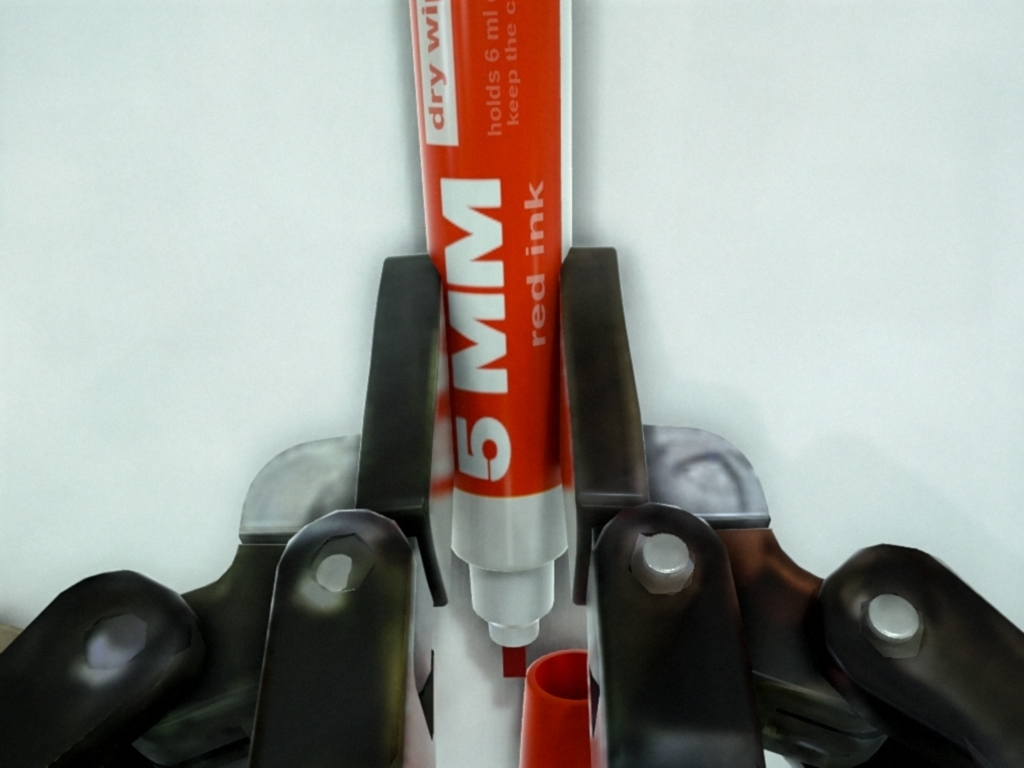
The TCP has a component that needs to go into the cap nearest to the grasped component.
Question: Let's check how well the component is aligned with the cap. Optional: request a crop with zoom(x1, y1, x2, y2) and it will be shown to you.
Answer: zoom(350, 388, 730, 768)
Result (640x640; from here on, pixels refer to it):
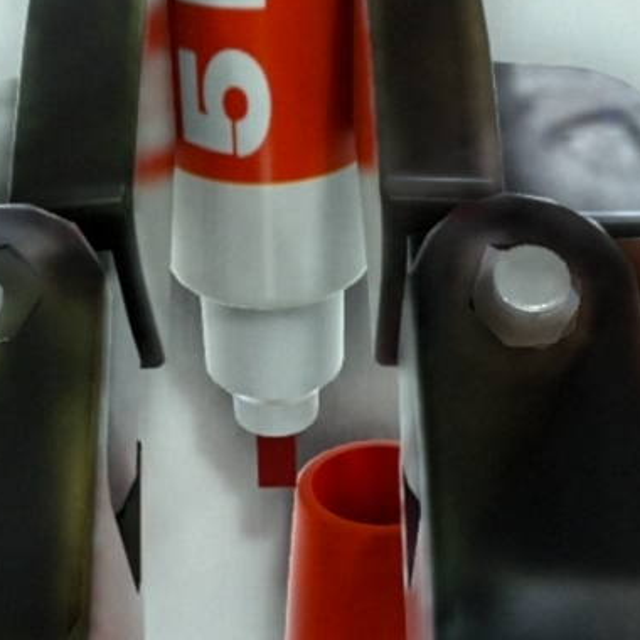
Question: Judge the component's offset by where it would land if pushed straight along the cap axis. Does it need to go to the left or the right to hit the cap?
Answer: right
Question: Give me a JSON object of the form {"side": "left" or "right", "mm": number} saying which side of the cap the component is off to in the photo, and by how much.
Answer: {"side": "left", "mm": 8.7}
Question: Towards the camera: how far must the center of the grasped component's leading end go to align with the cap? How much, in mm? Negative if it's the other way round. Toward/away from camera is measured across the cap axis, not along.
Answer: -3.6
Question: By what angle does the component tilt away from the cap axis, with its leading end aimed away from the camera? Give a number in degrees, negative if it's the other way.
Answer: 4
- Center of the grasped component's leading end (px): (278, 476)
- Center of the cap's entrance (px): (381, 484)
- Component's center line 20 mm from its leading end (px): (270, 265)
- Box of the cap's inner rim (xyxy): [312, 446, 451, 525]
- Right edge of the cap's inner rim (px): (451, 483)
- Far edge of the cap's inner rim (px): (378, 446)
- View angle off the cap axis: 57°
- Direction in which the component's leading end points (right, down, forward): [0.03, 0.94, 0.34]
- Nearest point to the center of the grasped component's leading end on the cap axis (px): (380, 451)
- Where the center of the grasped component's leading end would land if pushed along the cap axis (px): (279, 510)
